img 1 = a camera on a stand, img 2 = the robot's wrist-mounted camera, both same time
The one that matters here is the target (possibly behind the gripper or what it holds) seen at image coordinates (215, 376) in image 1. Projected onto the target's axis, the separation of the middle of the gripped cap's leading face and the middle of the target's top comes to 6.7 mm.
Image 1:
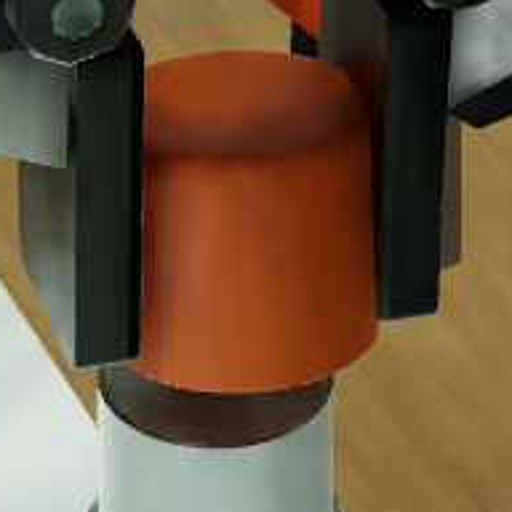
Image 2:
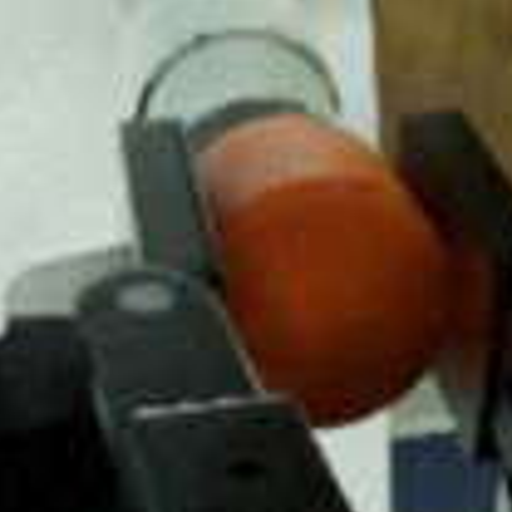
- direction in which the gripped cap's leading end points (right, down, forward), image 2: [0.03, -0.18, 0.98]
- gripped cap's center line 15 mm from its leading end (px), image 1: [237, 196]

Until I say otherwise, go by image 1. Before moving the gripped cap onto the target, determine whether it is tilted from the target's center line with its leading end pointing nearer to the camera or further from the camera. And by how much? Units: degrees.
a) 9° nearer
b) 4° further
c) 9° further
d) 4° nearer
a

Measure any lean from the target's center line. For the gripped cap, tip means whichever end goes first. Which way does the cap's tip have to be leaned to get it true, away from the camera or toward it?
Away
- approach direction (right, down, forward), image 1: [-0.02, 0.79, 0.61]
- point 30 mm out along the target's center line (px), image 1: [215, 133]
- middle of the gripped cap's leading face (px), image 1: [242, 330]

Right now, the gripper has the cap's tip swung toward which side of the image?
Right

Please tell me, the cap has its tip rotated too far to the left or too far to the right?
Too far to the right.
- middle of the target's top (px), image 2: [257, 191]

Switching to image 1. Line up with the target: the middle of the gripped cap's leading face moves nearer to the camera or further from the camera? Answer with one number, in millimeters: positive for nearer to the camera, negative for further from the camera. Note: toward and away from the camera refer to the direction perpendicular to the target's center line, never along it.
-1.1

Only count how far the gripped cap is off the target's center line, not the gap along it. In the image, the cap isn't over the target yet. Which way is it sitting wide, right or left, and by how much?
Right, 2.7 mm

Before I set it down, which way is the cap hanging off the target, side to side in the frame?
Right
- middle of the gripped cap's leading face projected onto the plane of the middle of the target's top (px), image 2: [276, 205]
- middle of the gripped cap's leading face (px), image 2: [284, 231]
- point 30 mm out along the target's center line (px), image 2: [295, 324]
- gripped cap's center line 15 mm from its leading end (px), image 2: [306, 275]
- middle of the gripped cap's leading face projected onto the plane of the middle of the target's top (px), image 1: [242, 383]

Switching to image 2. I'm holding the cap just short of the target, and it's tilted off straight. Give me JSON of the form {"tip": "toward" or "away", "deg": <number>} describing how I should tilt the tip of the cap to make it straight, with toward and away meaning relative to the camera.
{"tip": "toward", "deg": 9}
